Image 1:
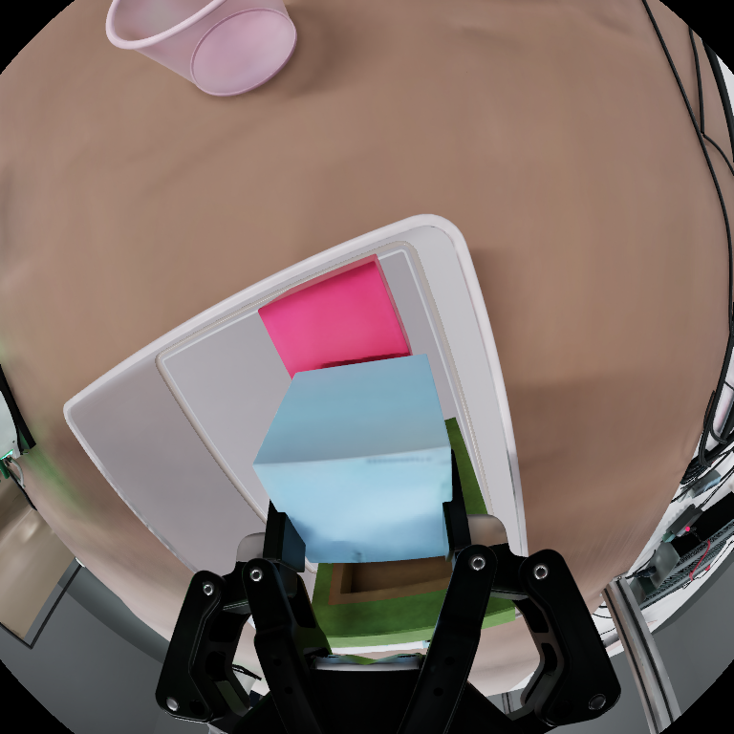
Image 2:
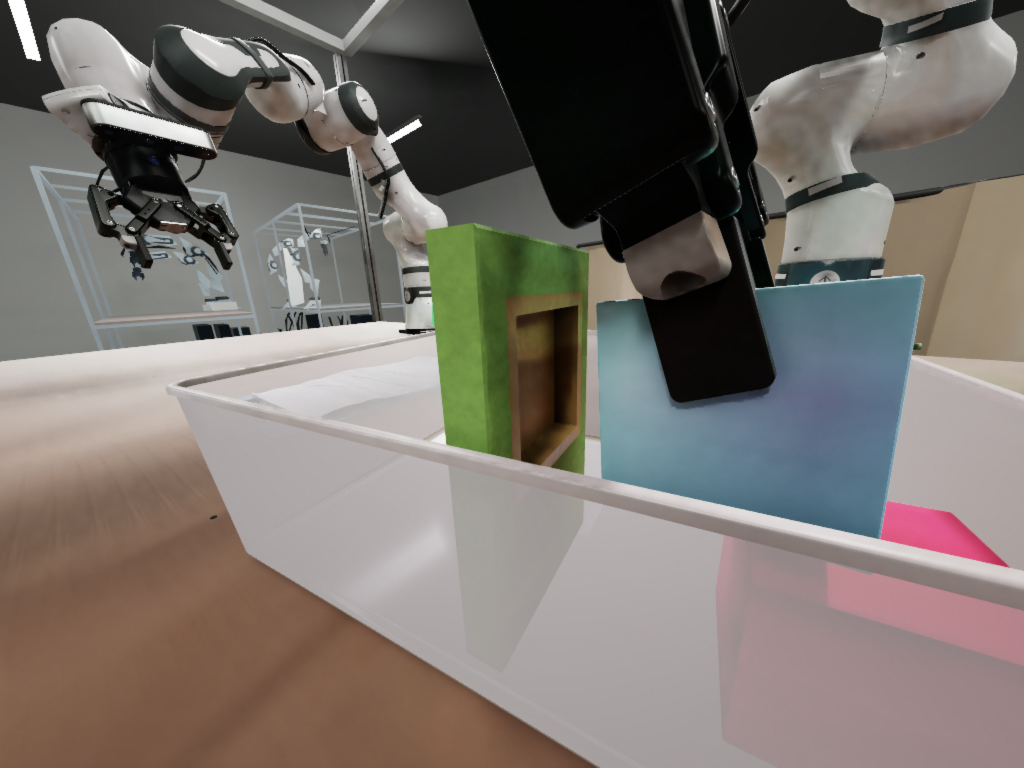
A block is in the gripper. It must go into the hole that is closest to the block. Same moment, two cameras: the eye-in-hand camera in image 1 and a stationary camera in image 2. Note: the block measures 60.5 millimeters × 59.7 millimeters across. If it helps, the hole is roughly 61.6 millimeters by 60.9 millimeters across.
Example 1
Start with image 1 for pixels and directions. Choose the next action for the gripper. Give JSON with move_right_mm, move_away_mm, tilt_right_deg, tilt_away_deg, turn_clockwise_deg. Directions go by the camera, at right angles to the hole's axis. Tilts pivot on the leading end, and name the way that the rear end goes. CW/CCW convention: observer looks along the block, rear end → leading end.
{"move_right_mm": 0.1, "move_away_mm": 4.2, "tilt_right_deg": -8, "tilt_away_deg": 7, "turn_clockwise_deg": -1}

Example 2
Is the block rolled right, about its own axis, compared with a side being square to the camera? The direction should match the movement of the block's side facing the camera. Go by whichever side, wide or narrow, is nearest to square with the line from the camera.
no
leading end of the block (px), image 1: (380, 506)
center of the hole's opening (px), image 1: (397, 538)
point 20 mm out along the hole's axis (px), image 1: (385, 516)
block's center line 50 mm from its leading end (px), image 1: (359, 424)
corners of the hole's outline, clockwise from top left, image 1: (349, 508), (444, 486), (461, 574), (340, 594)
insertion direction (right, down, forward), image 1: [0.35, 0.87, 0.36]
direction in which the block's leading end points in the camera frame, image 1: [0.18, 0.88, 0.44]
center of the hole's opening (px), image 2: (553, 384)
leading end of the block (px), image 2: (634, 383)
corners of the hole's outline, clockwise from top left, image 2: (516, 315), (578, 304), (576, 426), (521, 485)
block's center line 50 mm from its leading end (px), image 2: (816, 397)
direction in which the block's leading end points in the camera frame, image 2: [-0.77, -0.08, 0.63]
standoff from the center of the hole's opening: 32.5 mm
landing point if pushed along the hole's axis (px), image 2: (552, 375)
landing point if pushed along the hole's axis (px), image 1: (400, 543)

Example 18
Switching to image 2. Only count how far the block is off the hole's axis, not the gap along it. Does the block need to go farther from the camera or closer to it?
Farther from the camera, by 2.5 mm.

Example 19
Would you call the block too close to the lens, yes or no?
Yes

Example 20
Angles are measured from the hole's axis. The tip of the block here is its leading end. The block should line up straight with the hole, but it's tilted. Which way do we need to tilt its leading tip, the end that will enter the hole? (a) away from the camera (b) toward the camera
b

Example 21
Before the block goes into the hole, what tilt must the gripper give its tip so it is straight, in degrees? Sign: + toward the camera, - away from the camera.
+10.5°
